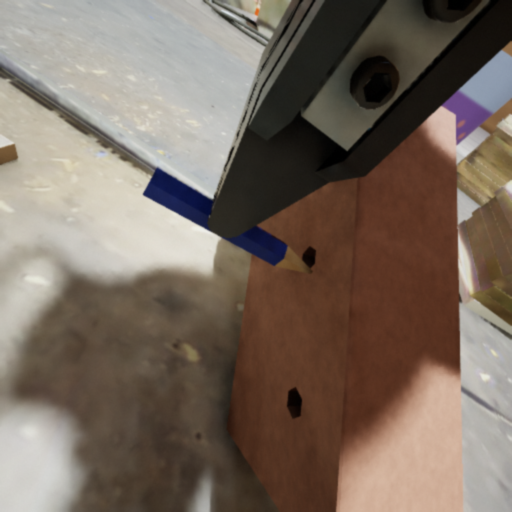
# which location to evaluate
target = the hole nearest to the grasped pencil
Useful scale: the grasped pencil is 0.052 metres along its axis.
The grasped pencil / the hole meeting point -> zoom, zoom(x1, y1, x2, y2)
zoom(230, 200, 390, 360)
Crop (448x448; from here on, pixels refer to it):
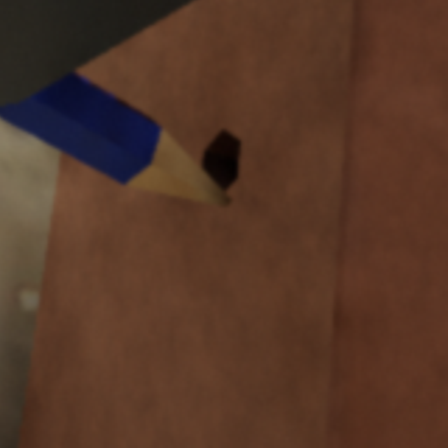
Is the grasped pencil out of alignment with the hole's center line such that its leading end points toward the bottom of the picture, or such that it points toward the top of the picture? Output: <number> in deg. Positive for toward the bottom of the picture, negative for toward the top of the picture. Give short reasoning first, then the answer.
Leading end at (227,202)
20 mm back along its center line: (86,121)
If it were straight, that would be at (62,166)
The difference has a component of 48.6 px toward the top of the picture
At about 9.96 px/mm, that's 48.6 / 9.96 = 4.9 mm
Its tail end leans asin(4.9 / 20) = 14° that way, so its leading end points toward the bottom of the picture
Final answer: 14
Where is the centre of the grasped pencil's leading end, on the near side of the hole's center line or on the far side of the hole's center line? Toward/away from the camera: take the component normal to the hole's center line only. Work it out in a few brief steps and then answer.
Leading end at (227,202), hole at (219,164)
Gap along the axis ≈ 2.4 mm
Pushed straight in, it lands at (245,206)
Its miss has a component of 34.8 px to the near side
Scale that way ≈ 4.78 px/mm
Offset = 34.8 / 4.78 = 7.3 mm
Final answer: Near side
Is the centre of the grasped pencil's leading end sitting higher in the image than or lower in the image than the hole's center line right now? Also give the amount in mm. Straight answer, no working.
Lower, 4.1 mm
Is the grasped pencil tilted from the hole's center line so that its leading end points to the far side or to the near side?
Far side
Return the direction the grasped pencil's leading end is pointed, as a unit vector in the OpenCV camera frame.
[0.79, 0.43, 0.44]
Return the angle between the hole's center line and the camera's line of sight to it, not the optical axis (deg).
58 deg
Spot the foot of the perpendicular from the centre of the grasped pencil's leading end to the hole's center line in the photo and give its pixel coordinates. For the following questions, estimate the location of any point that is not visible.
(202,160)
